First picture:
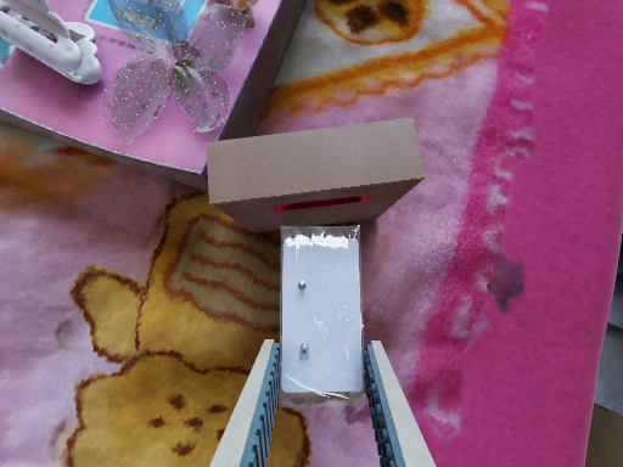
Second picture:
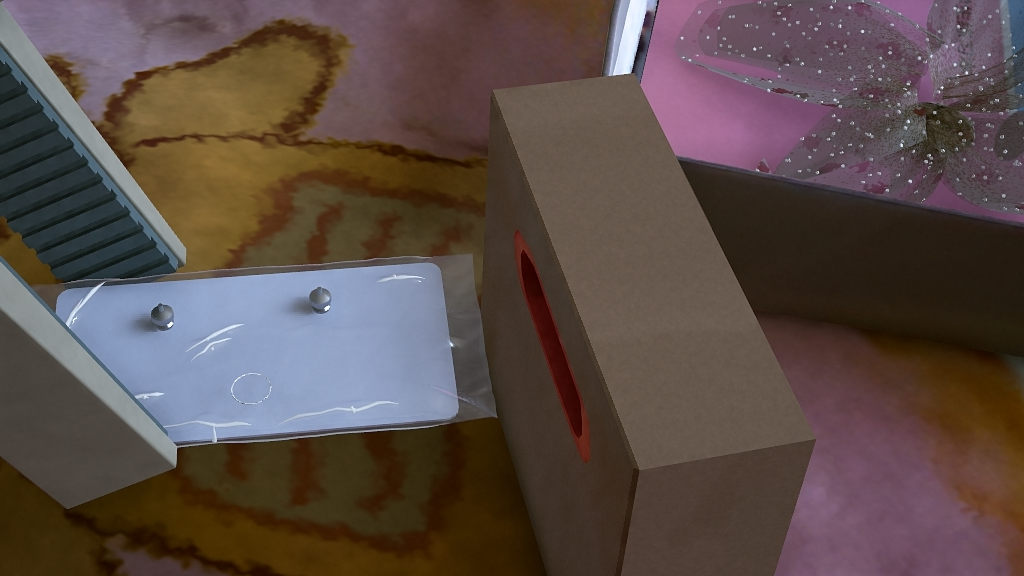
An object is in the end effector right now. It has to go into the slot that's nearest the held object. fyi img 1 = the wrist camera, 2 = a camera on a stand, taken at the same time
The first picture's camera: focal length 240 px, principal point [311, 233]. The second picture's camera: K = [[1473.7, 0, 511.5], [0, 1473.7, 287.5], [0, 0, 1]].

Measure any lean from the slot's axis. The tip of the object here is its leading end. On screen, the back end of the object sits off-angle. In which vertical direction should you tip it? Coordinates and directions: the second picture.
Down
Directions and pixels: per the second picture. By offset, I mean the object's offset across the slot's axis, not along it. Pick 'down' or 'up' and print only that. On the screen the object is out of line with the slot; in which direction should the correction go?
down
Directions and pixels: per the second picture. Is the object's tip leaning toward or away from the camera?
It's leaning toward the camera.
